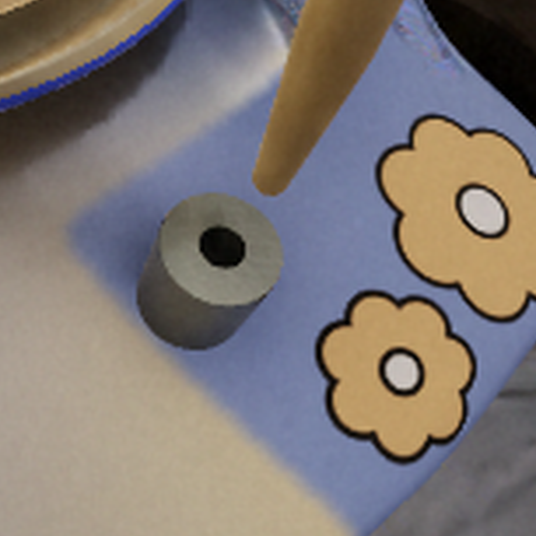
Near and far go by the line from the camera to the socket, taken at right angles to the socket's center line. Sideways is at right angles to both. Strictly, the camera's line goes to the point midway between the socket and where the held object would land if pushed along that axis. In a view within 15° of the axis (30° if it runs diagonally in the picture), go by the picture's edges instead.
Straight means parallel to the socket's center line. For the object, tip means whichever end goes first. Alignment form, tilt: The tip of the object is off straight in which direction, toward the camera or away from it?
The tip is off straight by 7° away from the camera.

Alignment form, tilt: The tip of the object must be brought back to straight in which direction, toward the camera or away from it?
The tip must be brought back 7° toward the camera.

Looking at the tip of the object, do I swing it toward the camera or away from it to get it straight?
Toward

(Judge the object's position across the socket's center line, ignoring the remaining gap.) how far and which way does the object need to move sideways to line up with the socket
0.7 mm left

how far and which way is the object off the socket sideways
0.7 mm right

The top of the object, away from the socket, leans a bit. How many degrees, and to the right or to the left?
3° to the left
